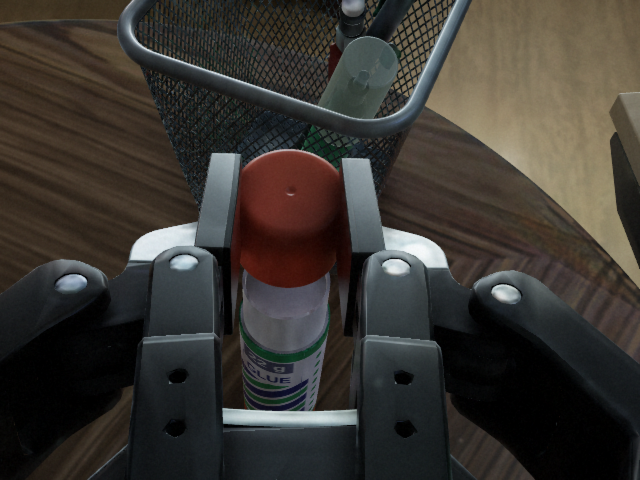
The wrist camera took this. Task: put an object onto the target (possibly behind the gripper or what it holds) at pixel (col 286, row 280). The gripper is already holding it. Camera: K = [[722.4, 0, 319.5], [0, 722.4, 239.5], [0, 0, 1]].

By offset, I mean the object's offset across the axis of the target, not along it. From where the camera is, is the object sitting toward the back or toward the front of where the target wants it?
back
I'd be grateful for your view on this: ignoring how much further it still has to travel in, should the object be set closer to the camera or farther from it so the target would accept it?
closer
